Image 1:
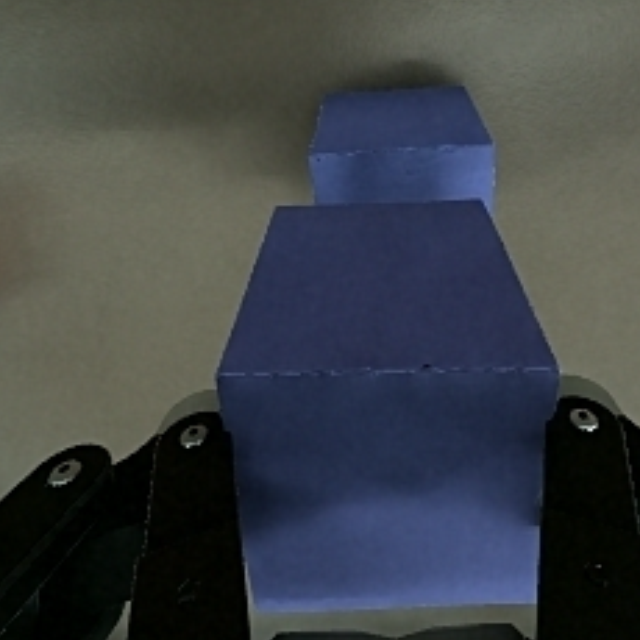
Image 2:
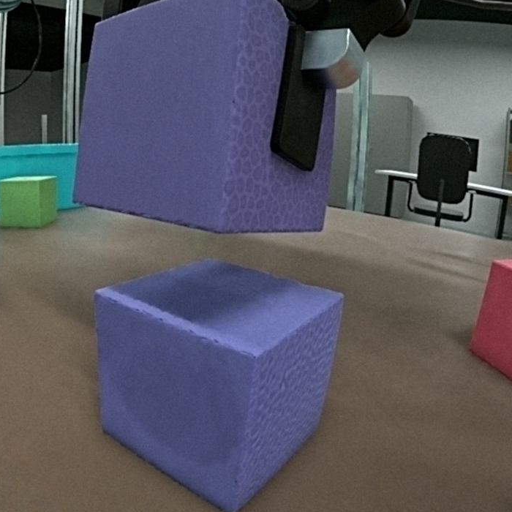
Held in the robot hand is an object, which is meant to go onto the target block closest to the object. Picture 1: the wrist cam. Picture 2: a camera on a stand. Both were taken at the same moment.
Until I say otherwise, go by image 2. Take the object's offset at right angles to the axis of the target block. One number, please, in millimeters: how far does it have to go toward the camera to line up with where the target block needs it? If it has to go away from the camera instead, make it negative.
+2.6 mm
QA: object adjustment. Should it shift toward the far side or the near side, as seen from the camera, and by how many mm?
Near side, 2.6 mm
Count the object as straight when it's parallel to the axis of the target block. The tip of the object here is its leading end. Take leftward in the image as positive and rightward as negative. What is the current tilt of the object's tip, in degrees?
4°
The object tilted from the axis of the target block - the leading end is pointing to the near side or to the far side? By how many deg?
Near side, 5°
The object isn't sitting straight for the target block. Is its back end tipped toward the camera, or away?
Away
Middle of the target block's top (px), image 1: (406, 227)
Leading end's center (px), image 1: (383, 287)
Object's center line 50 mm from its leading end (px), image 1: (389, 443)
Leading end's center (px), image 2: (200, 216)
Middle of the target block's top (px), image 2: (225, 291)
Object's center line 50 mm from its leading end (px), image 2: (217, 64)
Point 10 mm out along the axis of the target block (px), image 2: (227, 262)
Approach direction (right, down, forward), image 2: [-0.02, 0.96, 0.27]
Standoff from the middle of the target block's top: 23.9 mm
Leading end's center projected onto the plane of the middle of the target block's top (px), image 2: (197, 287)
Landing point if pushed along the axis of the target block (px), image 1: (380, 237)
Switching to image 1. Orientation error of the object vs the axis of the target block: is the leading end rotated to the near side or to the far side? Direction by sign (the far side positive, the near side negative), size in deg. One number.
7
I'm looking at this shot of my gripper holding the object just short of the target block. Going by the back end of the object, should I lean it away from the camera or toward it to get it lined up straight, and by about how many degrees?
Away from the camera, 7°
